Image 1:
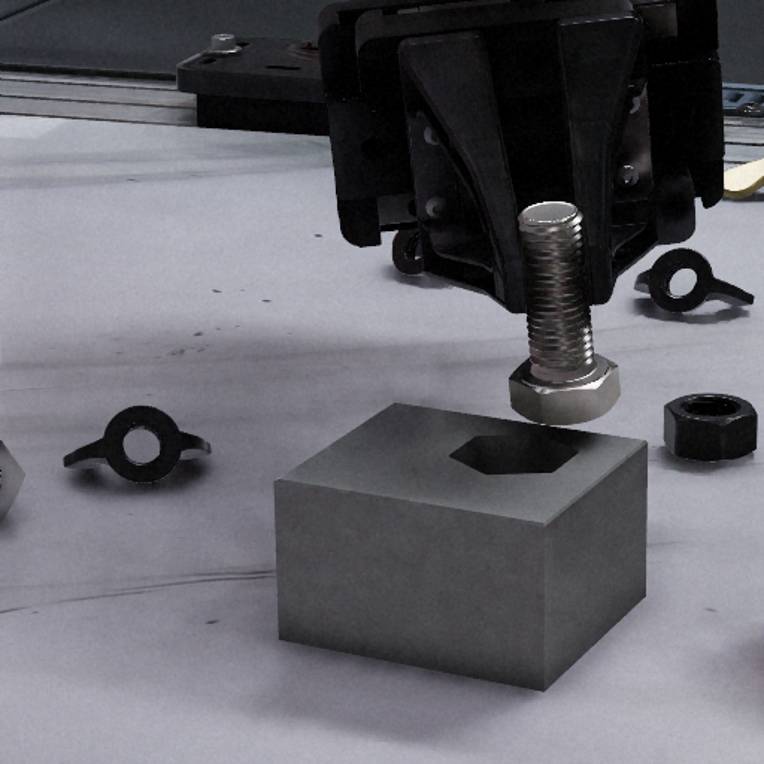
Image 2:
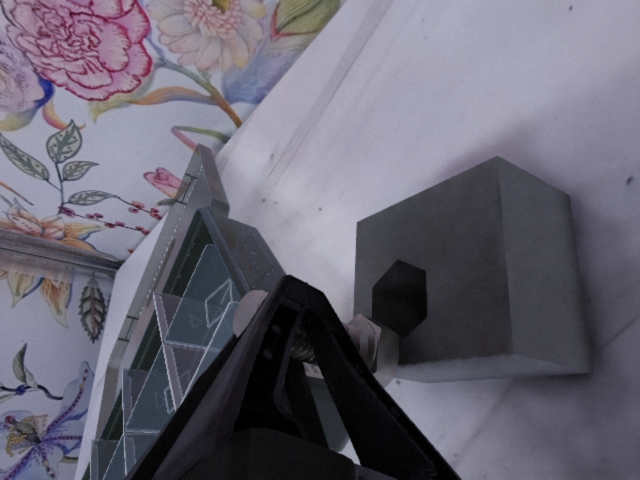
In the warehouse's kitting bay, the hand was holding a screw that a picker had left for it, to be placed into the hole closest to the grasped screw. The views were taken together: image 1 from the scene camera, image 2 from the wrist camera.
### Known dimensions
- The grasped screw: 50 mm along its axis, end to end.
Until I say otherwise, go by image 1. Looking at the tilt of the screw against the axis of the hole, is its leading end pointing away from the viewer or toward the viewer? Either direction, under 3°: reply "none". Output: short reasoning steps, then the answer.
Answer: Leading end at [566, 405]
50 mm back along its center line: [549, 212]
If it were straight, that would be at [566, 204]
The difference has a component of 5.5 px toward the viewer
At about 1.12 px/mm, that's 5.5 / 1.12 = 4.9 mm
Its tail end leans asin(4.9 / 50) = 6° that way, so its leading end points away from the viewer
Final answer: Away

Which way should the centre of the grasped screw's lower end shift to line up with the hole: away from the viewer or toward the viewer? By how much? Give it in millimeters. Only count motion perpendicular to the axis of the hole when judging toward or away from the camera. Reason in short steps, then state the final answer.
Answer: Image 1: leading end at [566, 405], hole at [513, 454]
Image 2: leading end at [374, 360], hole at [397, 300]
Let g be the gap along the axis, d the offset away from image 1's camera, and s the offset to the right in image 1
s ≈ 12.5 mm
In image 1 it looks 11.6 mm out along the axis: 0.94 g + 0.34 d = 11.6
In image 2 it looks 2.6 mm out along the axis: 0.75 g - 0.46 d + 0.47 s = 2.6
Solving: g = 6.1 mm, d = 17.1 mm
Final answer: Toward, 17.1 mm

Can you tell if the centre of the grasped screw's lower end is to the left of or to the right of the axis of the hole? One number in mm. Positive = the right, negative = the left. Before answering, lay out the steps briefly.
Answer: Leading end at [566, 405], hole at [513, 454]
Gap along the axis ≈ 6.1 mm
Pushed straight in, it lands at [566, 429]
Its miss has a component of 52.7 px to the right
Scale that way ≈ 4.2 px/mm
Offset = 52.7 / 4.2 = 12.5 mm
Final answer: 12.5

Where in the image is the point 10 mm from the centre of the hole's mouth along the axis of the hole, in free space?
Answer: [513, 414]

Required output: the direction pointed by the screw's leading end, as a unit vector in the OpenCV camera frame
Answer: [0.11, 0.91, 0.41]

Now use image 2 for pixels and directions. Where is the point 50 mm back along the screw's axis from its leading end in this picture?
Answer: [245, 313]

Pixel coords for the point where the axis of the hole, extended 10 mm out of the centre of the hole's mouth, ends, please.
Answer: [375, 294]

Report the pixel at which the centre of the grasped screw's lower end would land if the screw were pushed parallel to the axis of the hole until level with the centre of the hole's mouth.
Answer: [388, 362]

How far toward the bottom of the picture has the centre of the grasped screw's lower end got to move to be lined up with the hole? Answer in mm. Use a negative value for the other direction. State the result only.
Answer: -21.1

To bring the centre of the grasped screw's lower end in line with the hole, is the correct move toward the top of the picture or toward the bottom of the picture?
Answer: Up

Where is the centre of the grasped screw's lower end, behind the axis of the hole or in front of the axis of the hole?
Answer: In front

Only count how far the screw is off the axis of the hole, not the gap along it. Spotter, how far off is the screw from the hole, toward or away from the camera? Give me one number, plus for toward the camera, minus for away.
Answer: +1.3 mm
